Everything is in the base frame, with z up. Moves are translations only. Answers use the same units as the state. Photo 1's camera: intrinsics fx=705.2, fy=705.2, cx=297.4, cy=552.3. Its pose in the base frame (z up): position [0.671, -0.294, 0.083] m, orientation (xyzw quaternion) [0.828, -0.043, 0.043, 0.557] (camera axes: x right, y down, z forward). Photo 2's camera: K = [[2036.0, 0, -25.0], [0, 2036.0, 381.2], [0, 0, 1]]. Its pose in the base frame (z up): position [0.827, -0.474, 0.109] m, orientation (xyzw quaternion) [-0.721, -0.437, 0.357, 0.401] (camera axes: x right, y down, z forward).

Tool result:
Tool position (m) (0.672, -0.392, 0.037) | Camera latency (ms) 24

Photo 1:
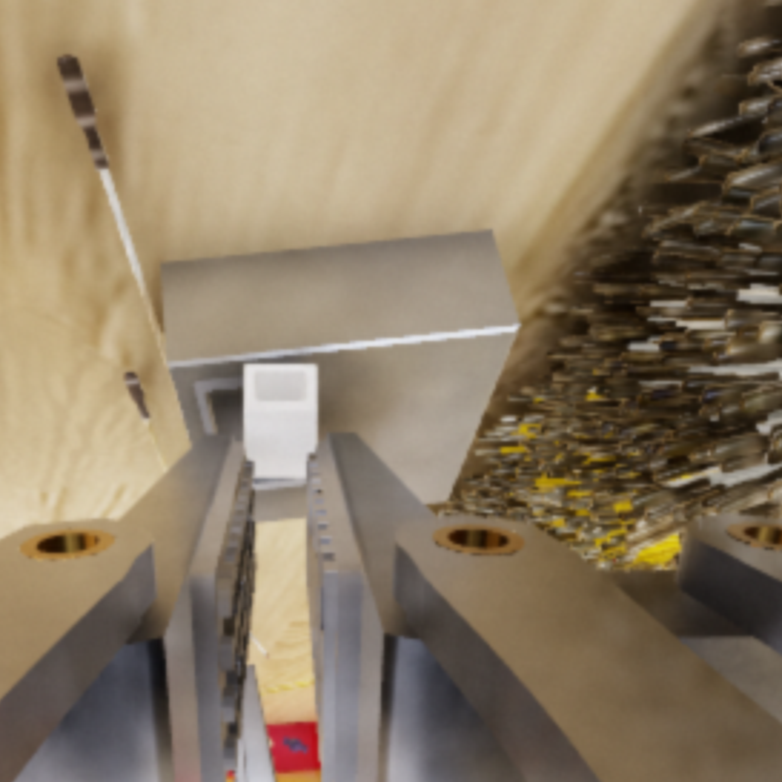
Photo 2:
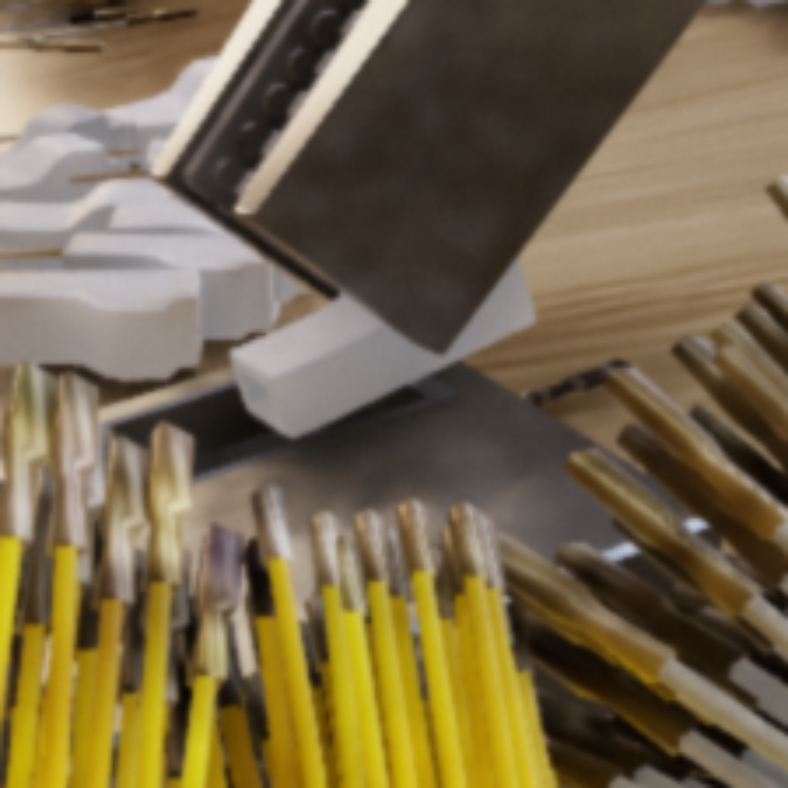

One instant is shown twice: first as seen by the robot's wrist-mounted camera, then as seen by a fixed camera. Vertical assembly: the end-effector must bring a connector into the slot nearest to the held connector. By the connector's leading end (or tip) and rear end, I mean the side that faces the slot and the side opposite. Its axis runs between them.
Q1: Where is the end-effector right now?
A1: (0.672, -0.392, 0.037)
